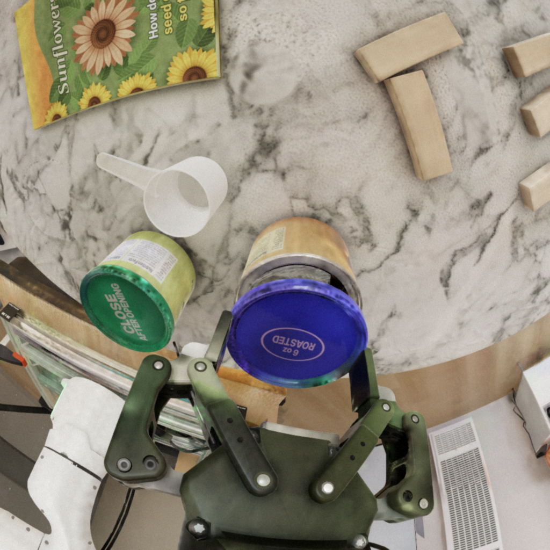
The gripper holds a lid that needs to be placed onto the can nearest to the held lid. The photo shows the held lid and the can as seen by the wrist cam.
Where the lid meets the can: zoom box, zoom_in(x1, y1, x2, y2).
zoom_in(190, 190, 400, 400)
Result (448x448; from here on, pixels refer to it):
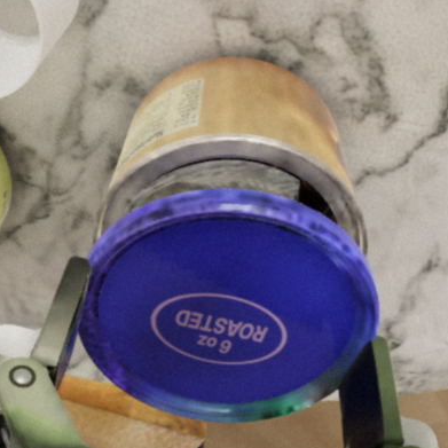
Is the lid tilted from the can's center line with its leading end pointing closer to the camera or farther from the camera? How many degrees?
3° farther
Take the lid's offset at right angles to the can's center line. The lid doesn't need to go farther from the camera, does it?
No, it doesn't.
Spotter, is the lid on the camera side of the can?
No
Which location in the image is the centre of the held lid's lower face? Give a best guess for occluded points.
(226,315)
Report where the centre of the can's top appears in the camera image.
(229,259)
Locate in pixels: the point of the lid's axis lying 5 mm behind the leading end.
(225,328)
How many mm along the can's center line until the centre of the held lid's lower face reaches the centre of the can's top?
19.6 mm
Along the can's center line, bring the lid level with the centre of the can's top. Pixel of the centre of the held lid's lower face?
(228,270)
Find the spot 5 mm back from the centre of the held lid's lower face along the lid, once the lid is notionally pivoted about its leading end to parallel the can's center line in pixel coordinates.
(225,328)
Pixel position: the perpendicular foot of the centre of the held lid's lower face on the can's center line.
(227,305)
